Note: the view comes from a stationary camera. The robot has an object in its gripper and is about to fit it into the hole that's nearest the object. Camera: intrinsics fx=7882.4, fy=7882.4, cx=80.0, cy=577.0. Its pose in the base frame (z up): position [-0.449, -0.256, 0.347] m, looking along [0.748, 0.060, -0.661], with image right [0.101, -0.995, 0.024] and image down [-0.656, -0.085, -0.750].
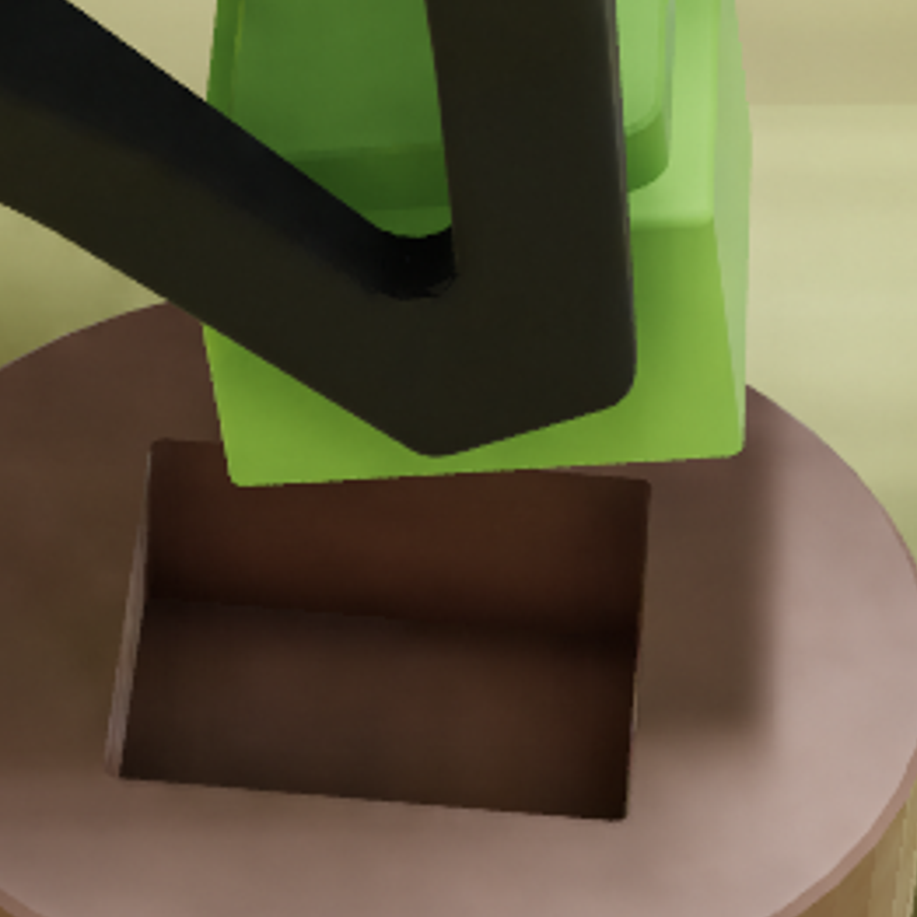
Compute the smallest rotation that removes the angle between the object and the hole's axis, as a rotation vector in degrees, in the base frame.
[10, 1, 0]

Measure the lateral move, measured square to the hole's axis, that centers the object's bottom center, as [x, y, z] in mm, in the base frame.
[-0.2, 5.8, 0.0]

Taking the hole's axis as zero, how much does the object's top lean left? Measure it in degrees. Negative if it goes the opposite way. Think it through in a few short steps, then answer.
Bottom at (496, 308)
10 mm back along its center line: (477, 185)
If it were straight, that would be at (505, 184)
The difference has a component of 28.1 px left
At about 16.1 px/mm, that's 28.1 / 16.1 = 1.7 mm
Its top leans asin(1.7 / 10) = 10° that way, so its bottom points right
=> 10

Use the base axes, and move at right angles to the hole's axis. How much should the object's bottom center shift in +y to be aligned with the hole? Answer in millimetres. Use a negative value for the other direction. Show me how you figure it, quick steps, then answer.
Move right ≈ -5.8 mm, along [0.02, -1.00, 0.00]
Move away from the camera ≈ -0.1 mm, along [1.00, 0.02, 0.00]
y: -5.8 × -1.0 + -0.1 × 0.02 = 5.8 mm
=> 5.8

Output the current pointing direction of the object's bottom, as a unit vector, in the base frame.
[0.02, -0.17, -0.98]

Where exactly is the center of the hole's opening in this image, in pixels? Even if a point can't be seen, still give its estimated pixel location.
(383, 625)

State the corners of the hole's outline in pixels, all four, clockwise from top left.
(151, 437), (653, 479), (628, 822), (101, 776)

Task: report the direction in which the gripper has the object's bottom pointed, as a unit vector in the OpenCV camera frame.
[0.15, 0.74, 0.65]

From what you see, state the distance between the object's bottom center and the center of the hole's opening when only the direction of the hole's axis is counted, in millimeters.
27.2 mm

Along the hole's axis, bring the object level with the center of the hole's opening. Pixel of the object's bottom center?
(471, 630)
